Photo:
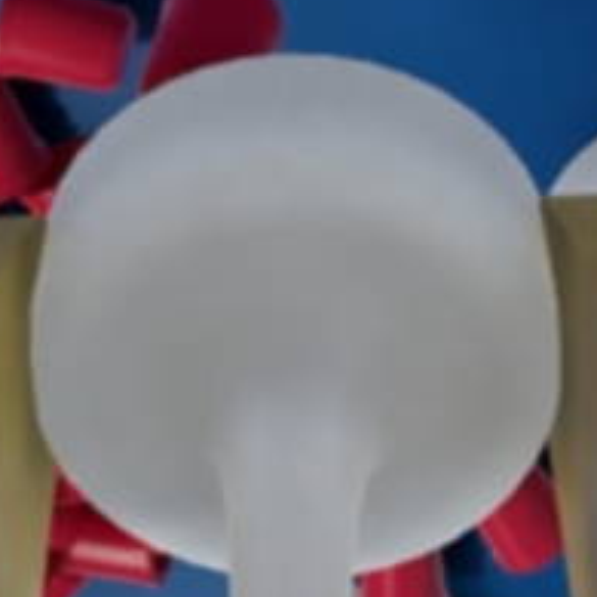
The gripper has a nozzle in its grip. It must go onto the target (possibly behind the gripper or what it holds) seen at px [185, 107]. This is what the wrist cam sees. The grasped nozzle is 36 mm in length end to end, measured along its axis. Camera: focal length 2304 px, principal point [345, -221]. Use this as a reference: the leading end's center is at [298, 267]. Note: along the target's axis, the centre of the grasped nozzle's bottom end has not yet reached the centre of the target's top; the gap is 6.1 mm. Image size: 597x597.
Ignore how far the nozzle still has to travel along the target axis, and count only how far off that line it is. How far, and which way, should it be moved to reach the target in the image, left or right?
10.4 mm left

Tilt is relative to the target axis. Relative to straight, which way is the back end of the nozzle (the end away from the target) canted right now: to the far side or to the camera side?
Camera side

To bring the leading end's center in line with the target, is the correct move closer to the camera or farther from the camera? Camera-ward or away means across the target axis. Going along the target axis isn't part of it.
closer
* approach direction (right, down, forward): [0.19, -0.44, 0.88]
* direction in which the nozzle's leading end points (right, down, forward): [0.00, -0.44, 0.90]
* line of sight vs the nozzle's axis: 37.9°
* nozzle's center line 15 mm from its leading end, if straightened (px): [242, 431]
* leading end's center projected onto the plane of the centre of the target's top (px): [317, 208]
